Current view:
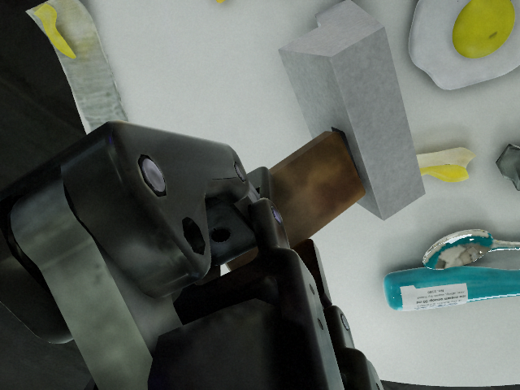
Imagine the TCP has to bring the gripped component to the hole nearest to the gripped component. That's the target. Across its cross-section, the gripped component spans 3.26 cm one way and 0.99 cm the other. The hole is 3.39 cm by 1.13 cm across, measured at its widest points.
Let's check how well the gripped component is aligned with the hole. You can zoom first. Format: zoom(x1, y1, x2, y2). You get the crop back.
zoom(240, 60, 400, 220)
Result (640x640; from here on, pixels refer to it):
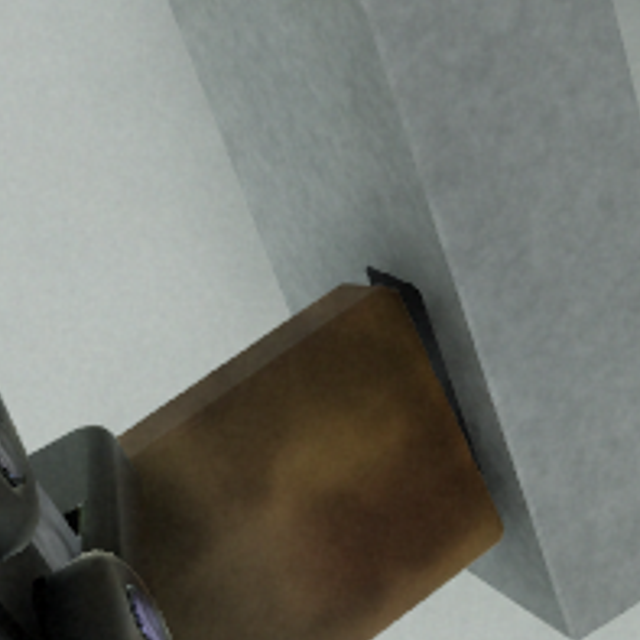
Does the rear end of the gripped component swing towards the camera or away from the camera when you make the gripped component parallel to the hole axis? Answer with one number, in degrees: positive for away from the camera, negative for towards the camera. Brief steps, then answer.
If it were straight, the gripped component would be seen about 69° from end-on
It's seen about 64° from end-on
Its rear end leans 69 - 64 = 5° towards the camera, so its leading end points away from the camera
Answer: 5
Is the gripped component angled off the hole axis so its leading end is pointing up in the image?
Yes
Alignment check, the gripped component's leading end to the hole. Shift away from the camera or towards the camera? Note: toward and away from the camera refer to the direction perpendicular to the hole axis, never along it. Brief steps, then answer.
Leading end at x=430, y=407, hole at x=435, y=405
Gap along the axis ≈ 2.3 mm
Pushed straight in, it lands at x=448, y=396
Its miss has a component of 15.0 px towards the camera
Scale that way ≈ 3.36 px/mm
Offset = 15.0 / 3.36 = 4.5 mm
Answer: Away
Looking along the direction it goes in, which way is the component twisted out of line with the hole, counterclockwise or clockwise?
It's twisted 9° counterclockwise out of line.
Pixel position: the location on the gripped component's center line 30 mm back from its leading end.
x=216, y=562
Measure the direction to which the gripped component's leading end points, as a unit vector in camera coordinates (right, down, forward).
[0.79, -0.56, 0.24]
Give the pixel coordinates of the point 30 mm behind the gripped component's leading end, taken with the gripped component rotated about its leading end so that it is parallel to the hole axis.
x=200, y=550
